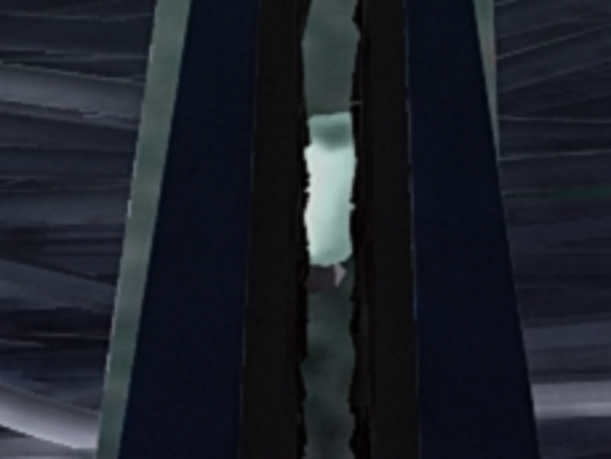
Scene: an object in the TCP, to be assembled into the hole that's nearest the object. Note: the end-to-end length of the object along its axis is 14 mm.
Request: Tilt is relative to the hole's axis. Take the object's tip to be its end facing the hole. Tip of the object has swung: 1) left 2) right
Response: 1
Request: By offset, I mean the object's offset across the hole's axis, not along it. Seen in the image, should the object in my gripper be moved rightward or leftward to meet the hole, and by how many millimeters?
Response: Leftward, 1.1 mm
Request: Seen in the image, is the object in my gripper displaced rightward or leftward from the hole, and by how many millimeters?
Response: Rightward, 1.1 mm
